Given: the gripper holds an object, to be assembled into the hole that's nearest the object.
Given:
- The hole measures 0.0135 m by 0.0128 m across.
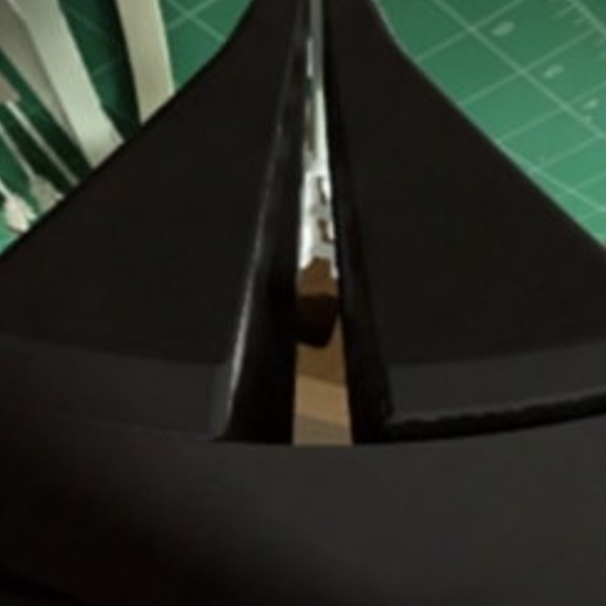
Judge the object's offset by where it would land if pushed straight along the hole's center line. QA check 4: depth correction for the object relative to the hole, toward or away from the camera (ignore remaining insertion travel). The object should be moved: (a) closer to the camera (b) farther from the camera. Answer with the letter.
a
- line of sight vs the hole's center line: 20°
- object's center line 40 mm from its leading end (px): (313, 127)
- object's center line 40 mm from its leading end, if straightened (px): (314, 164)
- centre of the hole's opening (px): (307, 316)

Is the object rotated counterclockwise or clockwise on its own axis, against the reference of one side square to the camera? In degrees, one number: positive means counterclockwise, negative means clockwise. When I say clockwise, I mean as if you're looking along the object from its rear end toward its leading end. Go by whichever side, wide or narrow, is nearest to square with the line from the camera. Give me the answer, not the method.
-27

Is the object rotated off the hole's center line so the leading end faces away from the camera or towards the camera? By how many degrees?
towards, 12°

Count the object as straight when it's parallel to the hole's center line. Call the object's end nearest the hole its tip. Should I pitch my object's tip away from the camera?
Yes.

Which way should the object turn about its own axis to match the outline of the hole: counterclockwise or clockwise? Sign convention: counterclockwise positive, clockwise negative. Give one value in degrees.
4
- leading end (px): (327, 262)
